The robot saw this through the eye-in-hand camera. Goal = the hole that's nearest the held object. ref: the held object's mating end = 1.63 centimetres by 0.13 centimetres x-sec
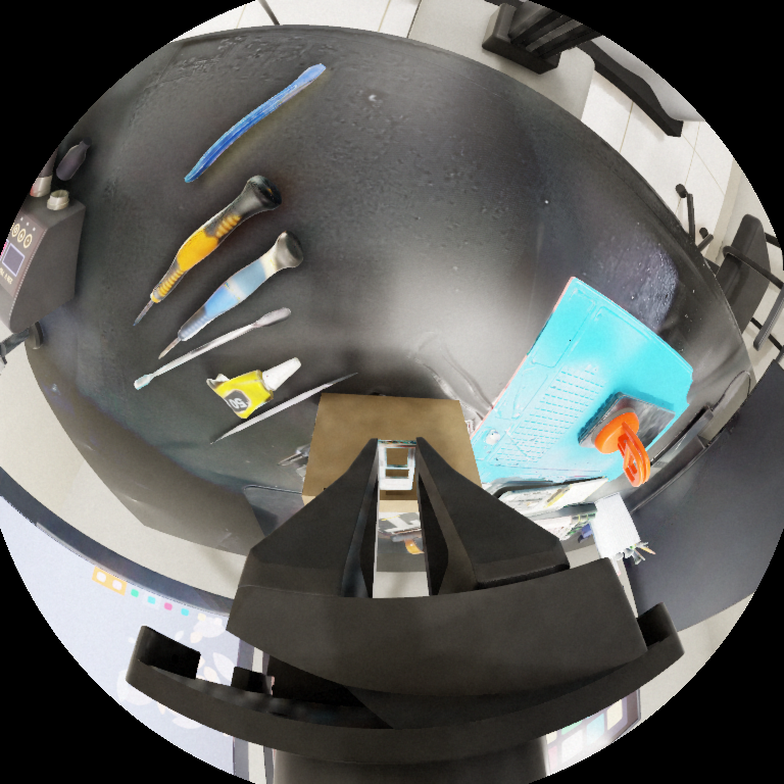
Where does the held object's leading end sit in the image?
(395, 489)

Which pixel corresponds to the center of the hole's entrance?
(401, 493)

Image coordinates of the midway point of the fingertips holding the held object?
(396, 449)

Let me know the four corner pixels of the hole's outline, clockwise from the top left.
(385, 490), (417, 491), (418, 495), (385, 495)

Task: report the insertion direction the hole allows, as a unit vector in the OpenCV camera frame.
[-0.10, 0.74, 0.66]

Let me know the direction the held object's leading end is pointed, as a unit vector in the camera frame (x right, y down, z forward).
[-0.03, 0.76, 0.65]

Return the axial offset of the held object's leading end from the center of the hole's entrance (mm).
11.8

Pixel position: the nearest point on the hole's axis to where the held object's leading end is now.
(404, 482)

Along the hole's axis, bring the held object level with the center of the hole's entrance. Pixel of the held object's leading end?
(392, 499)

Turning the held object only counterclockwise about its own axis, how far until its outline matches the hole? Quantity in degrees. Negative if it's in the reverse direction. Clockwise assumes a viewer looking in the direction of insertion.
2.1

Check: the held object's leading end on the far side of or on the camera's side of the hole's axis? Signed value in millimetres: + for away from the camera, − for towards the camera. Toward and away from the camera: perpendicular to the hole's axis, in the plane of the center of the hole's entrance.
-5.0

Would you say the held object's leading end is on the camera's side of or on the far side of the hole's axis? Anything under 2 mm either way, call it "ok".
Camera's side

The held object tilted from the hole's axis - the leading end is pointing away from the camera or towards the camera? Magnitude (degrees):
0.2 degrees towards
